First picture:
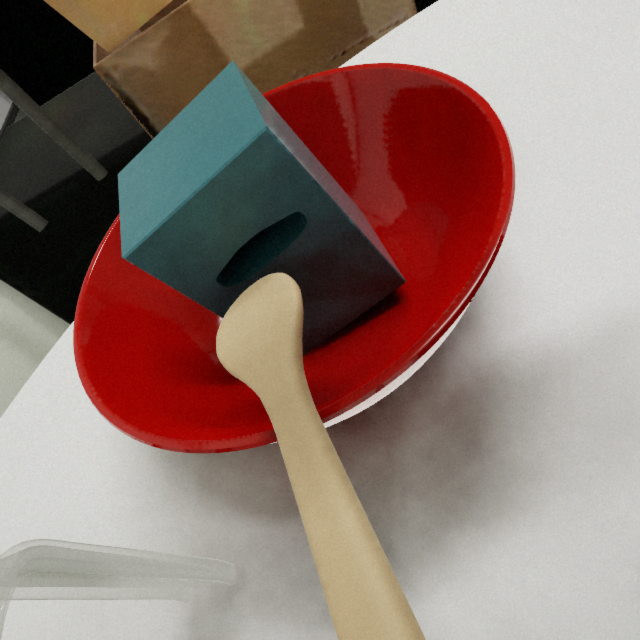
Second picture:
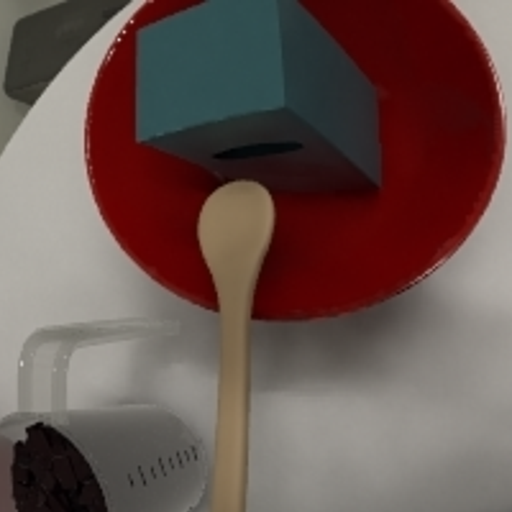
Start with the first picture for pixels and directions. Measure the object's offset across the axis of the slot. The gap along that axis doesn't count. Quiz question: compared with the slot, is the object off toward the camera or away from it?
Away from it
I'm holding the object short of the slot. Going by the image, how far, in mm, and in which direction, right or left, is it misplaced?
7.8 mm, left
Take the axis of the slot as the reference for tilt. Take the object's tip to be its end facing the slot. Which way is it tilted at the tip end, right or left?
left
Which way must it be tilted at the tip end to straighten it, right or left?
right
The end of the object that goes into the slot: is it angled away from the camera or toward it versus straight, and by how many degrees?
Away from the camera, 12°
